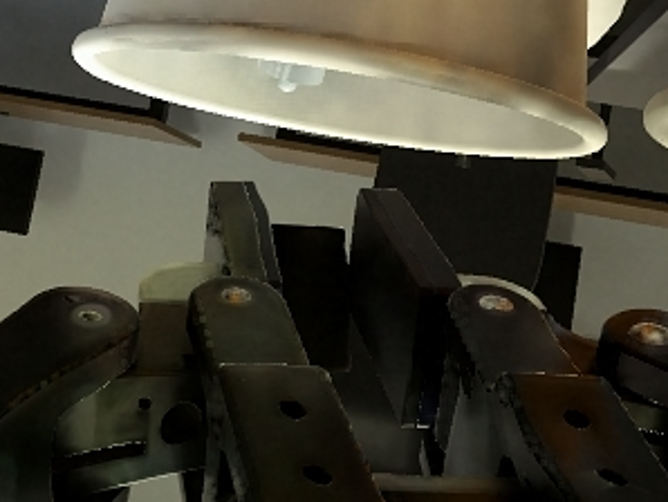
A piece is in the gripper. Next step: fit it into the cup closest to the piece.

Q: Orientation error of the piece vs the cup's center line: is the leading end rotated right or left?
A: left
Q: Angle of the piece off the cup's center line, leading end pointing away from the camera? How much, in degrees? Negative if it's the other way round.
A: 1
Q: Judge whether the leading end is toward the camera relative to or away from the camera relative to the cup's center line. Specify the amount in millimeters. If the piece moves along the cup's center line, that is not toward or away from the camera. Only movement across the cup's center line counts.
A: Unclear from this view: somewhere between 5 mm toward and 8 mm away. A closer look or another angle would help.
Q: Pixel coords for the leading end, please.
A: (299, 225)
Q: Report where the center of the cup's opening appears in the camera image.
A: (328, 109)
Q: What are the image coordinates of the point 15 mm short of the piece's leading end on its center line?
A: (296, 315)
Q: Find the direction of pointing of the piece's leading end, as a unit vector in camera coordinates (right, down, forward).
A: [0.05, -0.99, 0.16]
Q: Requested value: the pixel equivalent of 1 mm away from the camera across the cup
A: 0.7
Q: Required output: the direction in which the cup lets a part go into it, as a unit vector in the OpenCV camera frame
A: [0.18, -0.97, 0.13]
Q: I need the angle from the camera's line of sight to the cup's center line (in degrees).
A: 83 degrees
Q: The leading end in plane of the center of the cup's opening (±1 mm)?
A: no
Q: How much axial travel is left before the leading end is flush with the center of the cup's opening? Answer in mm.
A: 20 mm
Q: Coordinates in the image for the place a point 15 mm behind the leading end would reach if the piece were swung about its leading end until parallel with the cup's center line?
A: (284, 313)
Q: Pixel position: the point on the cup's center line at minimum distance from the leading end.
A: (308, 227)
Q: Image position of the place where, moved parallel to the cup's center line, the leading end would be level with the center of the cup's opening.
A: (318, 109)
